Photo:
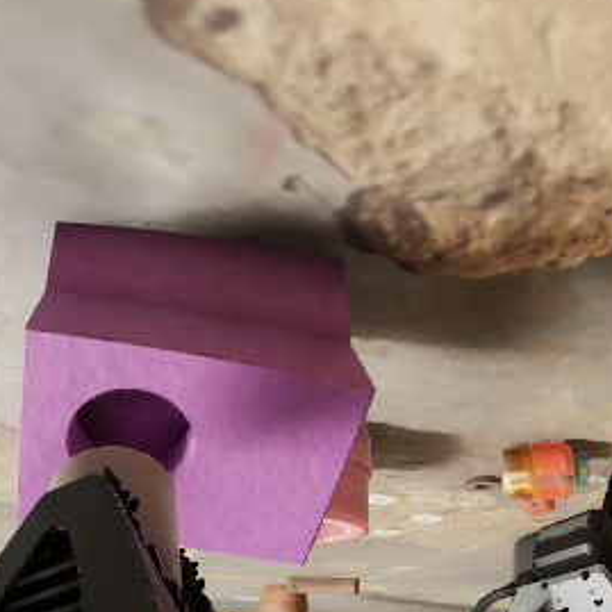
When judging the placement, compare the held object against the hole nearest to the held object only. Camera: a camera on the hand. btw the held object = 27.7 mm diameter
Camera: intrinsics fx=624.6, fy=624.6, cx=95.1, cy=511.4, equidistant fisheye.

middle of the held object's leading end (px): [112, 493]
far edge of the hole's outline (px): [123, 496]
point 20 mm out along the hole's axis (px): [124, 494]
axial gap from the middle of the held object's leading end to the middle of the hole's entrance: 20.7 mm
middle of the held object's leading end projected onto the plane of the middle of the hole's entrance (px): [119, 442]

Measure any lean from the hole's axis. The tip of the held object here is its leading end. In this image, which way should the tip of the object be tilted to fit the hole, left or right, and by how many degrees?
Right, 4 degrees

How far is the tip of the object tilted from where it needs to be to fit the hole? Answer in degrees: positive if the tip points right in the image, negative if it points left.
-4°

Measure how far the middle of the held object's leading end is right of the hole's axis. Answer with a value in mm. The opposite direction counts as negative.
-2.7

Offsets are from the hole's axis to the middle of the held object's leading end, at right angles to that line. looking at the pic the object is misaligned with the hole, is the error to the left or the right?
to the left

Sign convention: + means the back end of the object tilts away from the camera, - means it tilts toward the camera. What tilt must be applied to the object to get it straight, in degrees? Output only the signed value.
-6

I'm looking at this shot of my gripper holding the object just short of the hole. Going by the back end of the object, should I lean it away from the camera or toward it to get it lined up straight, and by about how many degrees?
Toward the camera, 6°
